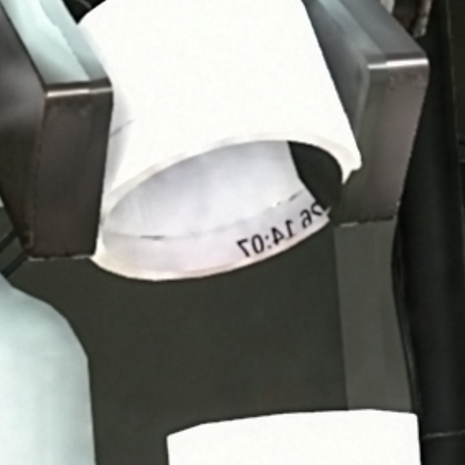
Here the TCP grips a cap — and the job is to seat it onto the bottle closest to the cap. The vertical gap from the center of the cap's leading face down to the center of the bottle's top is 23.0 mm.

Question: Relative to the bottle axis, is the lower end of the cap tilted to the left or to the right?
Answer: Right
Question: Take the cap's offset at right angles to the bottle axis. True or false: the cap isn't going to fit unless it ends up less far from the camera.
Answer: True
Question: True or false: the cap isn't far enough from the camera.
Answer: False
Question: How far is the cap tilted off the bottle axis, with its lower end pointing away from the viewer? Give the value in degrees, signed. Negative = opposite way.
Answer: -27
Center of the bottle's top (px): [291, 425]
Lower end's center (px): [222, 210]
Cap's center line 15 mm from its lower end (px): [189, 95]
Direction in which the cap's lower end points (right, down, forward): [0.22, 0.90, -0.37]
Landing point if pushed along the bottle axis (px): [240, 417]
